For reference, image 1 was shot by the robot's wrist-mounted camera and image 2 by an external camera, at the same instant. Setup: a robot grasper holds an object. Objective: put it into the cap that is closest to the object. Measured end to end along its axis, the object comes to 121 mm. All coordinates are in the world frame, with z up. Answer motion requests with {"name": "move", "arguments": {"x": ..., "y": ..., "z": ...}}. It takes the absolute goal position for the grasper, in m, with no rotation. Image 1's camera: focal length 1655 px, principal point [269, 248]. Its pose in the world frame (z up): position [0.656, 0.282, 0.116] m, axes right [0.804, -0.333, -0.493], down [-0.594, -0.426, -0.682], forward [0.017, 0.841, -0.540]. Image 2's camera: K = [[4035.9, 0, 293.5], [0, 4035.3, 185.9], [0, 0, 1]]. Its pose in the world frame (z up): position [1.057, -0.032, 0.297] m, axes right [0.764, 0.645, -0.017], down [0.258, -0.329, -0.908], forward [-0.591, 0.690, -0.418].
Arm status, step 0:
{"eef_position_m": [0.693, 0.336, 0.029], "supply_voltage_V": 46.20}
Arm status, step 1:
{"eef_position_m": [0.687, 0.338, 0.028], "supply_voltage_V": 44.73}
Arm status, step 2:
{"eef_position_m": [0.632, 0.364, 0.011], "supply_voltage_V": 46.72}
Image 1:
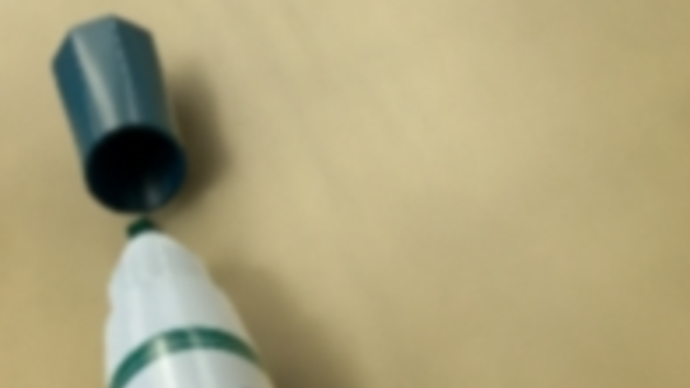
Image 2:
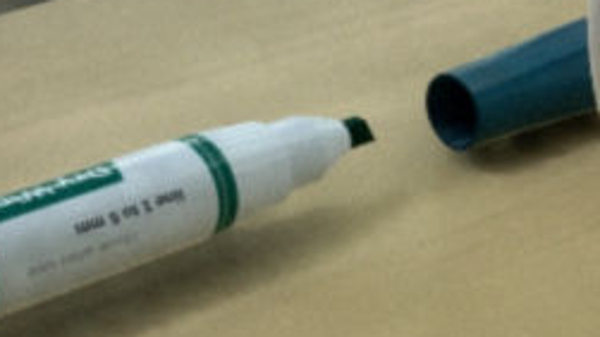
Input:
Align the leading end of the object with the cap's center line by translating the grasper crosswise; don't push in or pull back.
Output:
{"name": "move", "arguments": {"x": 0.632, "y": 0.364, "z": 0.009}}
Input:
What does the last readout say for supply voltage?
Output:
46.72 V
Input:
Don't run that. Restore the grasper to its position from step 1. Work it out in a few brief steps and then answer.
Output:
Now at [0.632, 0.364, 0.011]
Move by [0.055, -0.026, 0.017]
x: 0.632 + 0.055 = 0.687
y: 0.364 - 0.026 = 0.338
z: 0.011 + 0.017 = 0.028
Answer: {"name": "move", "arguments": {"x": 0.687, "y": 0.338, "z": 0.028}}
